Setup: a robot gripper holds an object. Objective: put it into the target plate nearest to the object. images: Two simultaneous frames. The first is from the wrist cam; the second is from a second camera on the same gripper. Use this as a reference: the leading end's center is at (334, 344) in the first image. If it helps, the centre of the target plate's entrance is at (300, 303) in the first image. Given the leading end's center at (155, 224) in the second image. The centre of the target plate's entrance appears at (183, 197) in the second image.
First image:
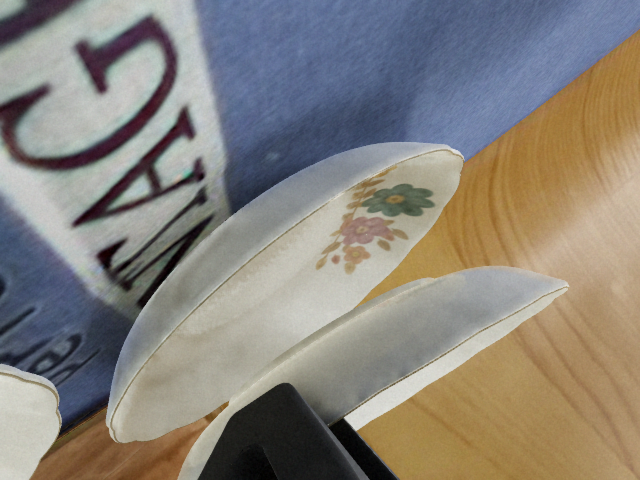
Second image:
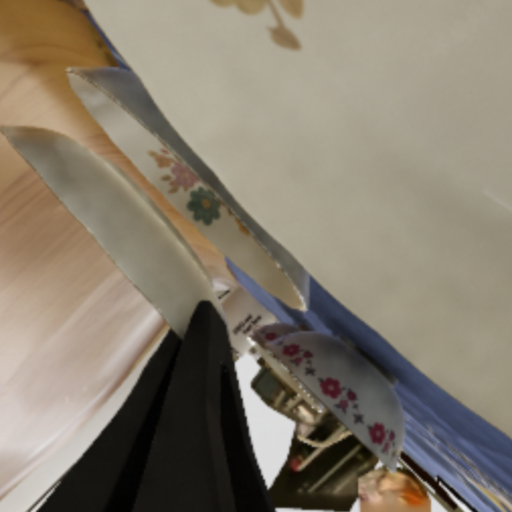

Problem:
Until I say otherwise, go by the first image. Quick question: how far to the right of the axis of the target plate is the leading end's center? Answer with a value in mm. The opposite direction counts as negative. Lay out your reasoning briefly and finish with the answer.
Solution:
Leading end at (334, 344), target plate at (300, 303)
Gap along the axis ≈ 14.0 mm
Pushed straight in, it lands at (301, 303)
Its miss has a component of 0.7 px to the right
Scale that way ≈ 3.76 px/mm
Offset = 0.7 / 3.76 = 0.2 mm
So: 0.2
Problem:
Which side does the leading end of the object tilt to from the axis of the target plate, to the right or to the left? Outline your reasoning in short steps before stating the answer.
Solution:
Leading end at (334, 344)
20 mm back along its center line: (375, 412)
If it were straight, that would be at (384, 405)
The difference has a component of 10.9 px to the left
At about 3.97 px/mm, that's 10.9 / 3.97 = 2.7 mm
Its rear end leans asin(2.7 / 20) = 8° that way, so its leading end points to the right
So: right
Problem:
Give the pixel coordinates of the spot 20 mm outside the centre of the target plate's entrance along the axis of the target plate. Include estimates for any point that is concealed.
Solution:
(348, 362)
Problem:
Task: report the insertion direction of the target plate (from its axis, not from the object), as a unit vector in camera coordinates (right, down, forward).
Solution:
[-0.62, -0.73, 0.27]
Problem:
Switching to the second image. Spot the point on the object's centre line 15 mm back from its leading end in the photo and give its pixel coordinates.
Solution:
(124, 251)
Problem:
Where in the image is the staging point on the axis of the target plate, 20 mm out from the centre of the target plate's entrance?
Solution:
(144, 236)
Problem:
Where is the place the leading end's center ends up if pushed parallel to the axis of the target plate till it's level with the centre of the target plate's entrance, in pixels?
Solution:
(182, 197)
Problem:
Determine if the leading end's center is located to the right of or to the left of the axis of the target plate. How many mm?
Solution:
0.4 mm left
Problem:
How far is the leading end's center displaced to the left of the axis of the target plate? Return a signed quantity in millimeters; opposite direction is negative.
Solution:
0.4
